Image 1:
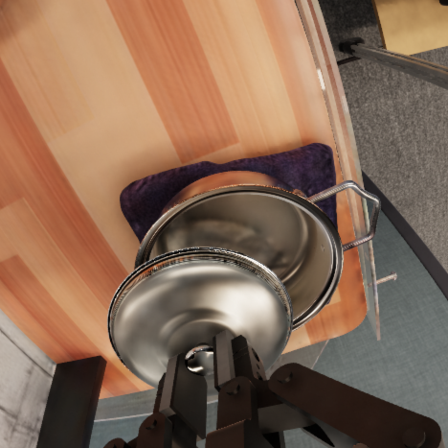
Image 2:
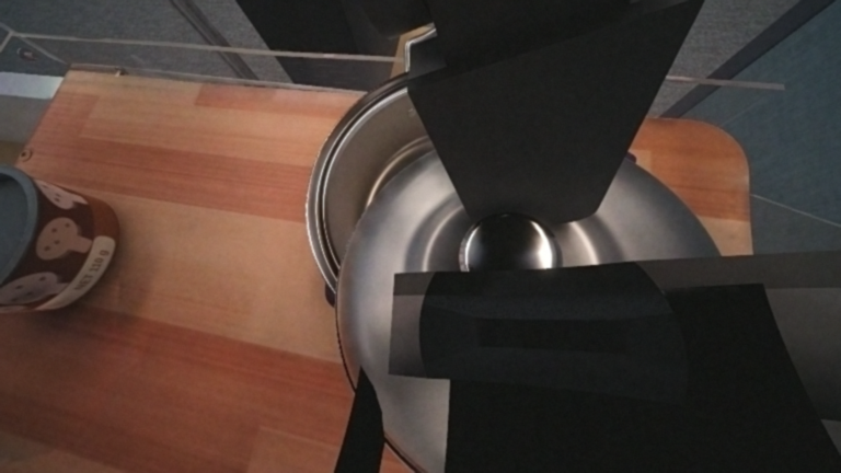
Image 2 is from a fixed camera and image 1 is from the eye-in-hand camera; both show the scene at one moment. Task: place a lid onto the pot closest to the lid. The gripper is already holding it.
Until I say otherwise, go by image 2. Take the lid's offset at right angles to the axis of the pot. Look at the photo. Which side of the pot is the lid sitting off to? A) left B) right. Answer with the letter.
B
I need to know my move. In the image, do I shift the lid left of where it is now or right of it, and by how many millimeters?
Left of it, 10.0 mm
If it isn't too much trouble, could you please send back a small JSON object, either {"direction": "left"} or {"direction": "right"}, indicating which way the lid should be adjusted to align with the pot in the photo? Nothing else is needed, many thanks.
{"direction": "left"}
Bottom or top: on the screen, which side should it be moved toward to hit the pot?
top
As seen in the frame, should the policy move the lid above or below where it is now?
Above
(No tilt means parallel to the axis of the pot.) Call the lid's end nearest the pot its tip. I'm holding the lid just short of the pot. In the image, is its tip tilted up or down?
Down
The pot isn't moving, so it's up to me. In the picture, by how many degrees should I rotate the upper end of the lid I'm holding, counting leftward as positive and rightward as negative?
-8°
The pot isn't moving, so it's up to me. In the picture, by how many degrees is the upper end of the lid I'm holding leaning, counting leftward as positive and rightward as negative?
8°
